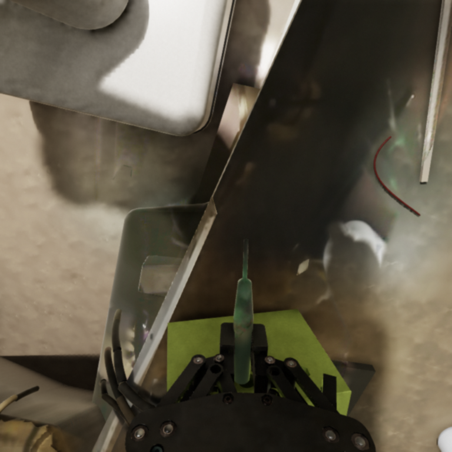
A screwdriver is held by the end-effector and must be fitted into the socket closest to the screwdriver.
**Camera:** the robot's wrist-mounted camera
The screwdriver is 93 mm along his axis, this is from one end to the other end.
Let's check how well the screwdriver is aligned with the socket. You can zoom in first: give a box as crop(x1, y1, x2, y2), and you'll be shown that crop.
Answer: crop(180, 310, 280, 410)
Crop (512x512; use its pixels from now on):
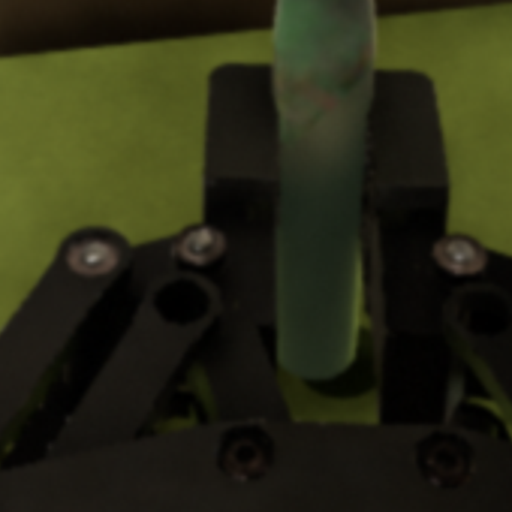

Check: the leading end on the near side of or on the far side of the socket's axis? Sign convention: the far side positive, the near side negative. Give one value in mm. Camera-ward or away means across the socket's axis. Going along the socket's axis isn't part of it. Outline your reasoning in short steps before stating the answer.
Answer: Leading end at (313, 350), socket at (339, 357)
Gap along the axis ≈ 6.4 mm
Pushed straight in, it lands at (312, 390)
Its miss has a component of 35.0 px to the near side
Scale that way ≈ 6.93 px/mm
Offset = 35.0 / 6.93 = 5.1 mm
Answer: -5.1

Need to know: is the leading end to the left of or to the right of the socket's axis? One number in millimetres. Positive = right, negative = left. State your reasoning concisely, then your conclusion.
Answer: Leading end at (313, 350), socket at (339, 357)
Gap along the axis ≈ 6.4 mm
Pushed straight in, it lands at (312, 390)
Its miss has a component of 26.0 px left
Scale that way ≈ 8.22 px/mm
Offset = 26.0 / 8.22 = 3.2 mm
Answer: -3.2

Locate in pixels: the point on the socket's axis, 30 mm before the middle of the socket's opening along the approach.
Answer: (347, 164)

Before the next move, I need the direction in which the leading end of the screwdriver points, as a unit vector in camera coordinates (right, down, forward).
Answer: [-0.01, 0.94, 0.35]

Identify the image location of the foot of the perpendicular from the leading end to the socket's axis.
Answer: (341, 318)
